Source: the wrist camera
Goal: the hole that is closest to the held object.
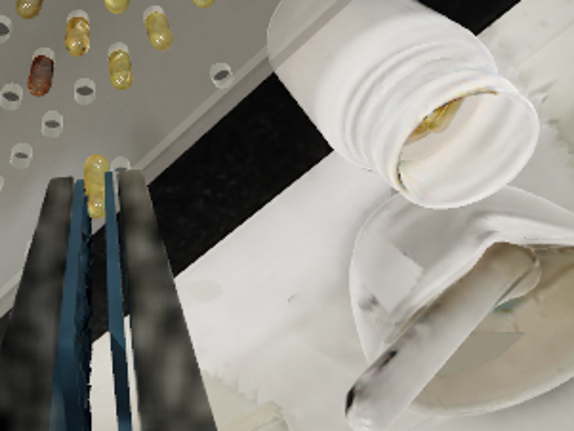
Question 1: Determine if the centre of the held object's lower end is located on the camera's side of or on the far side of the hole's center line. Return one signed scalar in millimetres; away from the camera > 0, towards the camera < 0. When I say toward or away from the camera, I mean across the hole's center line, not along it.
3.5
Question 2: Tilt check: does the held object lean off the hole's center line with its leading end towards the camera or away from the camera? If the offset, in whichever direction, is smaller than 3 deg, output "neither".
neither
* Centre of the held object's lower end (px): x=96, y=159
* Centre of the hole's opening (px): x=84, y=95
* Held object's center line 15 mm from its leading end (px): x=97, y=200
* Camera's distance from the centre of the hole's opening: 14.7 cm
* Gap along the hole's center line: 26.1 mm
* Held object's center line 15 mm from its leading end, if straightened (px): x=97, y=199
